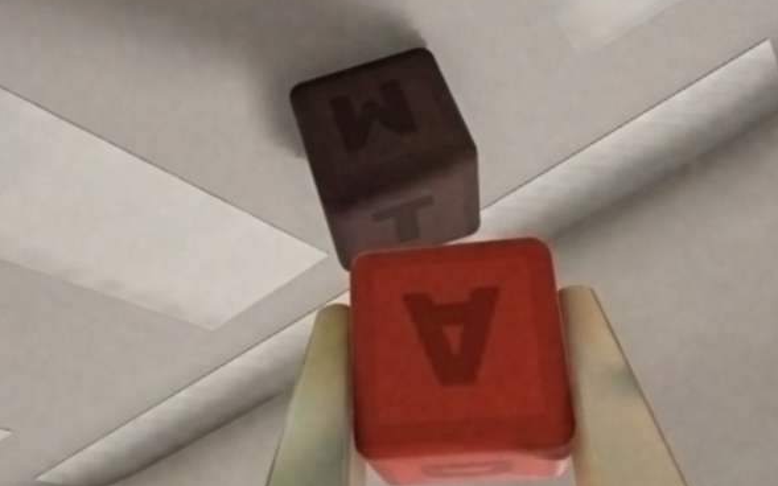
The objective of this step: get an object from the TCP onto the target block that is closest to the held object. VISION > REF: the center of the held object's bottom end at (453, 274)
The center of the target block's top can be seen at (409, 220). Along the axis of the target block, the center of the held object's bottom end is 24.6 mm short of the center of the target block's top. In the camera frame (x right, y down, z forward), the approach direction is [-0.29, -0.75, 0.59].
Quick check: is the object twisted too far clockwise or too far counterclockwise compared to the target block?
counterclockwise
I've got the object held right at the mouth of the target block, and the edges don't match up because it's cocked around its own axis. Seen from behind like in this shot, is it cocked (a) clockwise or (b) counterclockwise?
b
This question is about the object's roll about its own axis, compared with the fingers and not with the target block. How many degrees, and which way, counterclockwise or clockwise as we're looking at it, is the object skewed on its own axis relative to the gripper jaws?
2 degrees counterclockwise
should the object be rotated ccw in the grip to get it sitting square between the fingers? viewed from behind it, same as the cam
no
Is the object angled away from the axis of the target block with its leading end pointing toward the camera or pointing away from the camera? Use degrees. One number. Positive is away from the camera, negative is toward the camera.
-6
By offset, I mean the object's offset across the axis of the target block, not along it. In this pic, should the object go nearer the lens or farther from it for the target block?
Farther
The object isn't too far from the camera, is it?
No, it isn't.
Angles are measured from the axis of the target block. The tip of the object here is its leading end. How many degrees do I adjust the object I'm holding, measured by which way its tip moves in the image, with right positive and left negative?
-16°
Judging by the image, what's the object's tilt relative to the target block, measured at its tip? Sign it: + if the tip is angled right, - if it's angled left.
16°
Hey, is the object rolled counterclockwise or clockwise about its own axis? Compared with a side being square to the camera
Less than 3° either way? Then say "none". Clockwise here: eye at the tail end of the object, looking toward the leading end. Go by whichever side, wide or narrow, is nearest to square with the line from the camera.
none
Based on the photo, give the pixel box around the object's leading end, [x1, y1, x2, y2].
[350, 230, 545, 310]
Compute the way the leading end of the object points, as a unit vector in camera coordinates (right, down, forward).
[-0.04, -0.87, 0.49]
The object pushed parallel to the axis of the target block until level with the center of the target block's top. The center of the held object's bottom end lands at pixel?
(412, 172)
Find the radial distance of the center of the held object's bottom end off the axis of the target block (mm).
17.4 mm
